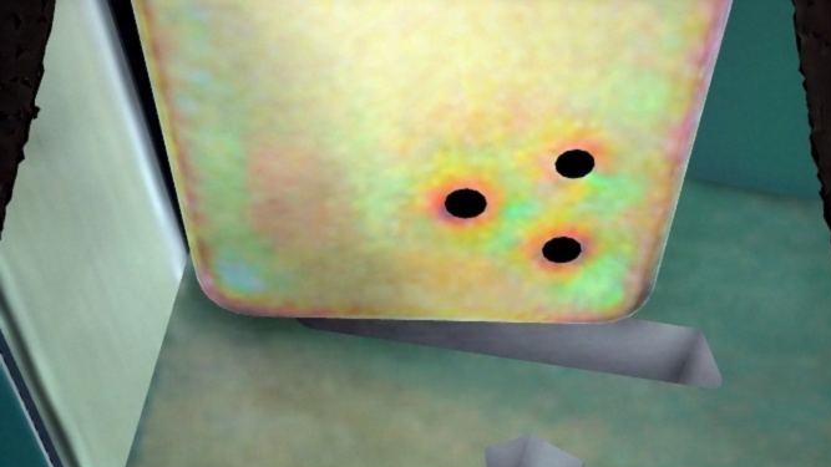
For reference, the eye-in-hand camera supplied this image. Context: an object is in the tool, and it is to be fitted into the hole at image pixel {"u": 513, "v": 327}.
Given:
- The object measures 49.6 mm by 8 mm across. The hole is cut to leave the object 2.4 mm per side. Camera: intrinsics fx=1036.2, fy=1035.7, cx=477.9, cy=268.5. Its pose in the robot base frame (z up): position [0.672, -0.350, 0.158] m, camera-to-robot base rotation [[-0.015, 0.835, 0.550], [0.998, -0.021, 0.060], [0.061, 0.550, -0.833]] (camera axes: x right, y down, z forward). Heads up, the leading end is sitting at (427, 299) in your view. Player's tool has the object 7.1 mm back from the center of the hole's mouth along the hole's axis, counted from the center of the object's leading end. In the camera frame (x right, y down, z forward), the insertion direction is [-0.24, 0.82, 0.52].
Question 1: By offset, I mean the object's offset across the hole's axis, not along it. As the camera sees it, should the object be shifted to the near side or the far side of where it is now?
the far side

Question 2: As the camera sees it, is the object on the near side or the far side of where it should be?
the near side

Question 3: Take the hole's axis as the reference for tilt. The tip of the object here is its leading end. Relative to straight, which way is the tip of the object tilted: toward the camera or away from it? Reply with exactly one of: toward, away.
away

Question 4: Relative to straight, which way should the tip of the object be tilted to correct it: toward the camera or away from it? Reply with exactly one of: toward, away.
toward

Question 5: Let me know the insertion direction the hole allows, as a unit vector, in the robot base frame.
[0.97, -0.22, 0.00]

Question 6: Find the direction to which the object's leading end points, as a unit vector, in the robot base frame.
[0.96, -0.02, -0.27]

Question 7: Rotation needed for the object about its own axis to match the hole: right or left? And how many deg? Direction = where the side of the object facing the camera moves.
1 deg right

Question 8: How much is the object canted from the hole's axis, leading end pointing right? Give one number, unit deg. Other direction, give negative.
+8

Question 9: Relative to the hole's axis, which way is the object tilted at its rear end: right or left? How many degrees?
8 deg left

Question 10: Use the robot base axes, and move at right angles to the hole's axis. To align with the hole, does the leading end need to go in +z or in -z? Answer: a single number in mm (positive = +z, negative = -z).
-7.3

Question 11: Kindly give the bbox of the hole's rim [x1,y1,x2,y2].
[292, 264, 727, 391]

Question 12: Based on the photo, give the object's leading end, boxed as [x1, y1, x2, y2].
[221, 268, 628, 331]

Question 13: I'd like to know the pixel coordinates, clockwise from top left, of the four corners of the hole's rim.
(300, 264), (701, 329), (727, 391), (292, 326)

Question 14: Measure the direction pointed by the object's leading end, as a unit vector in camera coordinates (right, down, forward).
[-0.05, 0.66, 0.75]

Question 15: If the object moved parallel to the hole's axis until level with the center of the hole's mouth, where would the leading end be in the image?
(414, 347)

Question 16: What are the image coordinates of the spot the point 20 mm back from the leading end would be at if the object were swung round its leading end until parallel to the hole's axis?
(468, 145)

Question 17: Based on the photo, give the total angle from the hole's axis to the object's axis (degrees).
19
